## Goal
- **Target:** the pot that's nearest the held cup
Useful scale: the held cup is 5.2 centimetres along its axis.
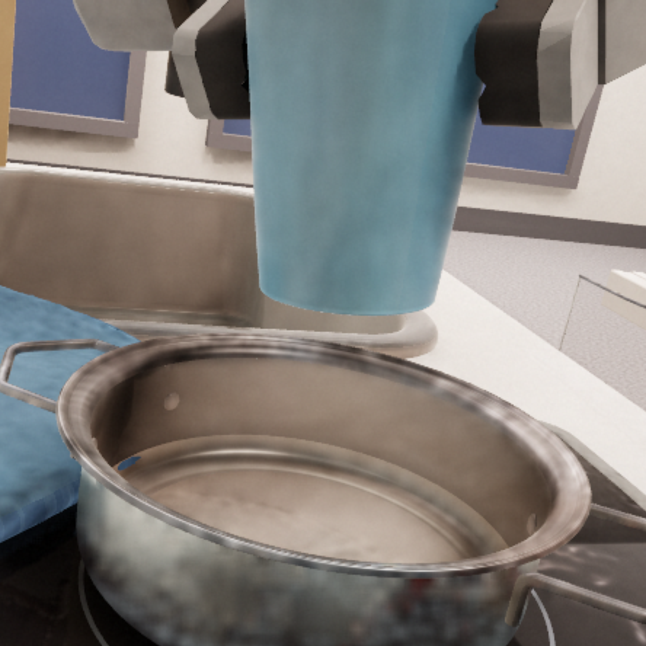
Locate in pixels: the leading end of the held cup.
[346, 292]
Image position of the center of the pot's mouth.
[319, 422]
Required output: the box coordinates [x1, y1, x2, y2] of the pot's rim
[73, 335, 566, 560]
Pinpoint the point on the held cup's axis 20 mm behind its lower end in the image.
[356, 181]
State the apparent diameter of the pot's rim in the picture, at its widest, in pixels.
501
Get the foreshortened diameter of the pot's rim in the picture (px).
205
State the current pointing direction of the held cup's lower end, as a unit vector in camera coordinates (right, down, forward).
[-0.06, 0.95, 0.30]
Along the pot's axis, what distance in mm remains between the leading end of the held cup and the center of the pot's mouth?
26.7 mm
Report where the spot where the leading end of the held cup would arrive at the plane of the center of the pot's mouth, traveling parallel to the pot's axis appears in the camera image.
[321, 425]
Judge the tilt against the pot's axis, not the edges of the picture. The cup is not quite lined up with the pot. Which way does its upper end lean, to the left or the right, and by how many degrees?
To the left, 6°
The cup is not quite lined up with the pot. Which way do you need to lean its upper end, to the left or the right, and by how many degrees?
To the right, 6°
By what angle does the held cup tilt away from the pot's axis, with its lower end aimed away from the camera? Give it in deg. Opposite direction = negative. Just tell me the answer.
-2
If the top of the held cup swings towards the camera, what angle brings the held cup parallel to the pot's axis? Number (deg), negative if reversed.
+2
